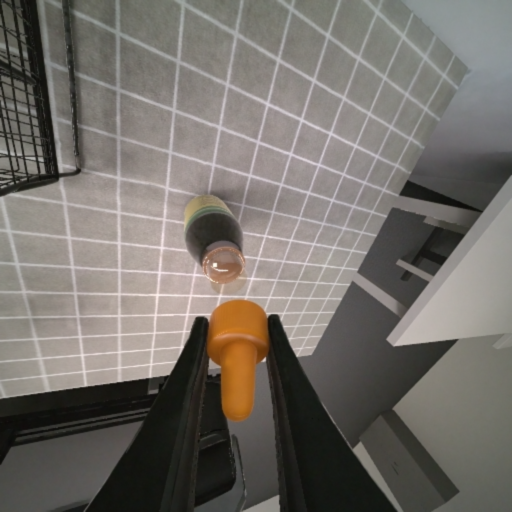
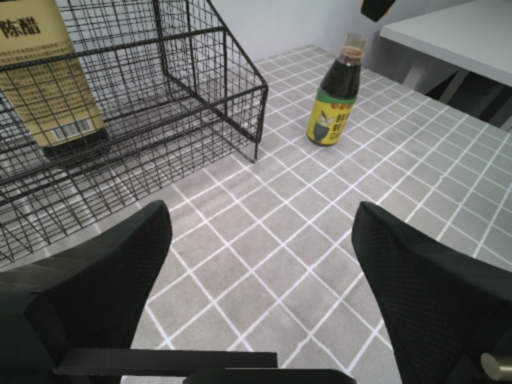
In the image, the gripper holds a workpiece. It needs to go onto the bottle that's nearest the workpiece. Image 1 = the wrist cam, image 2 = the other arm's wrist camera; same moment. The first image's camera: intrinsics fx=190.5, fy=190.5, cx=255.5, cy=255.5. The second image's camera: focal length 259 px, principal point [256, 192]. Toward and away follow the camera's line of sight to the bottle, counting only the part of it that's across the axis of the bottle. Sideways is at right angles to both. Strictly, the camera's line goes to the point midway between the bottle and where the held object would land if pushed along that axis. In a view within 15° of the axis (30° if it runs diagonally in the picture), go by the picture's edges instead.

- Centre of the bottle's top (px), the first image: [225, 268]
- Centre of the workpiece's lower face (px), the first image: [238, 320]
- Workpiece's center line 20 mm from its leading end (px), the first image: [238, 354]
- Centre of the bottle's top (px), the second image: [352, 49]
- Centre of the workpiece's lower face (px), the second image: [374, 9]
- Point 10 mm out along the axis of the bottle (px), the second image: [355, 40]
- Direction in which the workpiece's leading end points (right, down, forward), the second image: [0.04, 0.49, 0.87]
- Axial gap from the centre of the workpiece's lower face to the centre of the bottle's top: 44 mm
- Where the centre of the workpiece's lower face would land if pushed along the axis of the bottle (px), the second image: [358, 51]
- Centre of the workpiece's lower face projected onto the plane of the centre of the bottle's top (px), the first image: [224, 277]
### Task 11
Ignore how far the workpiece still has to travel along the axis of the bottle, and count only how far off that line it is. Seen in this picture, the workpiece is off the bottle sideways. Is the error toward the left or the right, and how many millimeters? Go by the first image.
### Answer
Toward the left, 2 mm
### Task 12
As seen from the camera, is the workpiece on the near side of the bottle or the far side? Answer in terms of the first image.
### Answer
far
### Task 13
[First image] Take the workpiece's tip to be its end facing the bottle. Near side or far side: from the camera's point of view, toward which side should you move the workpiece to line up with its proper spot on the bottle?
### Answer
Near side
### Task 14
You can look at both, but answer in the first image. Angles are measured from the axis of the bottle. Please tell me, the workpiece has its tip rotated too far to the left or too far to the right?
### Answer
Too far to the right.
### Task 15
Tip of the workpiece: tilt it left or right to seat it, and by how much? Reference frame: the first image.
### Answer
Left by 14°
